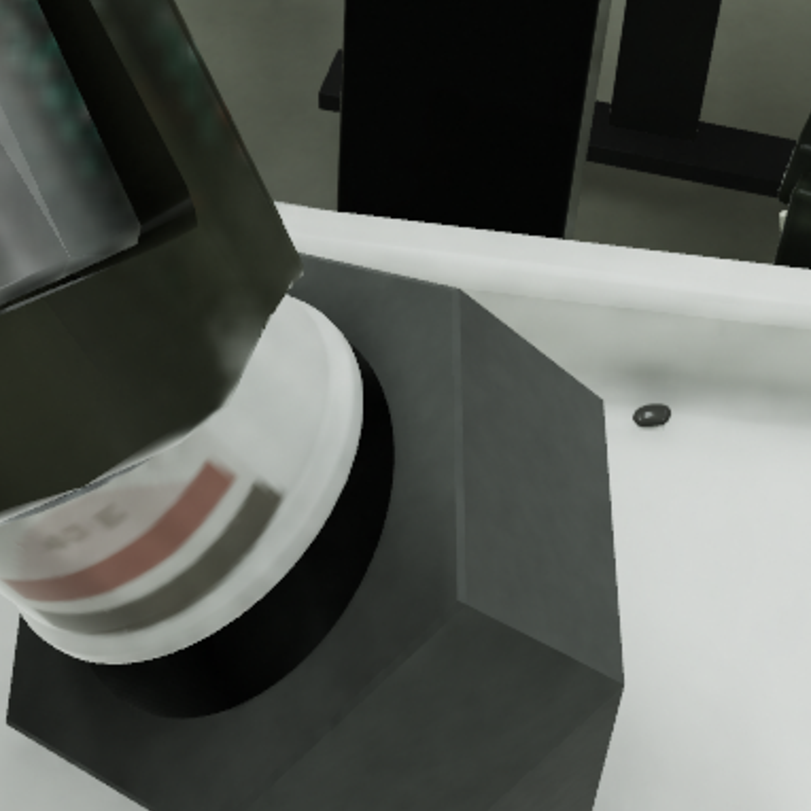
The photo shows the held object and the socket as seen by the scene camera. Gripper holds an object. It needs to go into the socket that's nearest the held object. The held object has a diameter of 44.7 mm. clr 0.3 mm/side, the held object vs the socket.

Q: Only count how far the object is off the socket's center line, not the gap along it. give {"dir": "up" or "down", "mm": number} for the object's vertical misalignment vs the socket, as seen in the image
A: {"dir": "up", "mm": 1.6}
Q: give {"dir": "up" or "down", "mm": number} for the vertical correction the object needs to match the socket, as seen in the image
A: {"dir": "down", "mm": 1.6}
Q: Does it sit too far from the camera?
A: Yes.
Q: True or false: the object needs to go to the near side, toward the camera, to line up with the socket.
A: True
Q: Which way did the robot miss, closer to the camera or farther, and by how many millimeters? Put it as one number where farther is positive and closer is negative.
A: +2.7 mm
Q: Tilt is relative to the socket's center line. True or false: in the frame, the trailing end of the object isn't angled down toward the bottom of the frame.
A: True
